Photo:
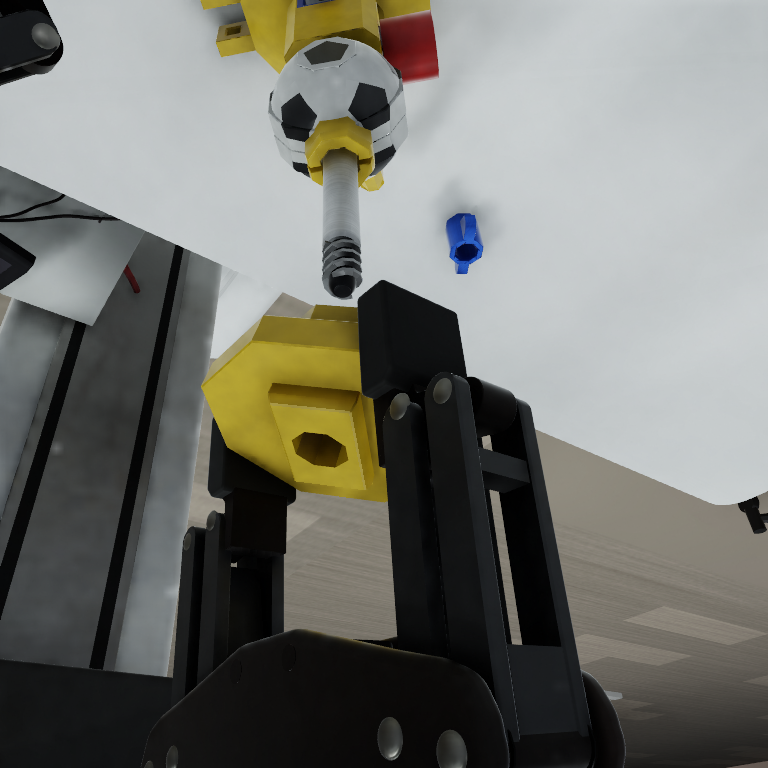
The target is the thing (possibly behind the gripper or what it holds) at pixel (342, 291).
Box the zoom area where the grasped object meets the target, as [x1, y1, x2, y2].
[190, 200, 470, 480]
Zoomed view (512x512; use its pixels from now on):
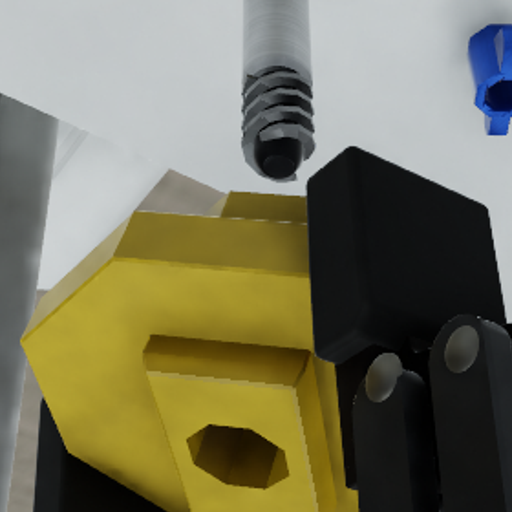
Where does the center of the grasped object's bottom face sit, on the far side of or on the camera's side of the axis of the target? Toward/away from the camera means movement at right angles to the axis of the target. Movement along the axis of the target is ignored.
Camera's side
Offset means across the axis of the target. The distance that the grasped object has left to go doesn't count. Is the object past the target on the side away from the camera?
No
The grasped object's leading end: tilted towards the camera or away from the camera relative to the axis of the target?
Away
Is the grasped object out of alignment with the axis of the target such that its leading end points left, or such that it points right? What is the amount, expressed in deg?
Right, 15 degrees
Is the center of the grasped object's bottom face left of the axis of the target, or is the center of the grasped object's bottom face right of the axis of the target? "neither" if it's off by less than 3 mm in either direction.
neither
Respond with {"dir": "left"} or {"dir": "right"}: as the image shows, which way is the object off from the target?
{"dir": "right"}
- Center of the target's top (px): (278, 166)
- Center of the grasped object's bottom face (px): (296, 280)
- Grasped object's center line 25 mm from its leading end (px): (241, 446)
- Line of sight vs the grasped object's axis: 48 degrees
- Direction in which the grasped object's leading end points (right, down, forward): [0.20, -0.74, 0.64]
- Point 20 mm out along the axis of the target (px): (280, 279)
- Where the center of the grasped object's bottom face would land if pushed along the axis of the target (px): (291, 134)
